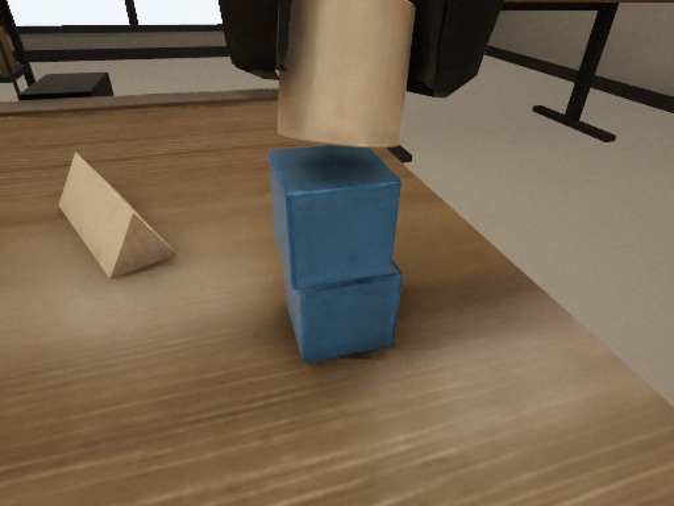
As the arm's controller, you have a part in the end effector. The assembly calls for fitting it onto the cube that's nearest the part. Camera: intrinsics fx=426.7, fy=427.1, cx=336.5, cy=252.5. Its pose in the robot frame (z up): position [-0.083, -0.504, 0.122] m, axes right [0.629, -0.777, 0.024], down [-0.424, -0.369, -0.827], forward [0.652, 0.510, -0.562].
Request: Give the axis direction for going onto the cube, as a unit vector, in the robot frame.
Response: [0.00, 0.00, -1.00]
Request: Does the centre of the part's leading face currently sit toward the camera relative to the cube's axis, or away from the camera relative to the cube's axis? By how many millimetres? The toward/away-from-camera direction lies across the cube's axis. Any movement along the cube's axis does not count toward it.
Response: Toward, 3.4 mm
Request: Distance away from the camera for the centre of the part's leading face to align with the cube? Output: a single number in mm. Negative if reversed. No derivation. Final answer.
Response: 3.4
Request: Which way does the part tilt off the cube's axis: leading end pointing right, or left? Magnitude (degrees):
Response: Left, 3°
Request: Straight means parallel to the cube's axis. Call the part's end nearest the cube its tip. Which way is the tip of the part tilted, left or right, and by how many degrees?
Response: Left, 3 degrees
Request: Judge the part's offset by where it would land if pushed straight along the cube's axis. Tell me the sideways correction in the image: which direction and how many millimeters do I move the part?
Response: Left, 1.8 mm
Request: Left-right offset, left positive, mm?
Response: -1.8 mm
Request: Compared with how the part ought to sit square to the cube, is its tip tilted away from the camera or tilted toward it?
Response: Toward it
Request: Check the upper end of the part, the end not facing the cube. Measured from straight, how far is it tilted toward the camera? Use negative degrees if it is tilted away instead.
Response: -14°
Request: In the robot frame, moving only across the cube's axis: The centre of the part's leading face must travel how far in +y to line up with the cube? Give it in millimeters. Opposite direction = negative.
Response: 3.5
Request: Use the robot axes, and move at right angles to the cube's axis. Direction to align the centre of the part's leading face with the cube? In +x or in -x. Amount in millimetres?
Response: +x, 1.5 mm
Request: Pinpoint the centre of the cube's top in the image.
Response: (330, 164)
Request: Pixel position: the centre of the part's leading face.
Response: (338, 139)
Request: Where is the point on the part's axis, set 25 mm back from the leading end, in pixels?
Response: (347, 23)
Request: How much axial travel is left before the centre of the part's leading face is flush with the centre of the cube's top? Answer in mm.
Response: 7.7 mm
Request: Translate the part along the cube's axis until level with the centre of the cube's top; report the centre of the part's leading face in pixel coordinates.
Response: (337, 169)
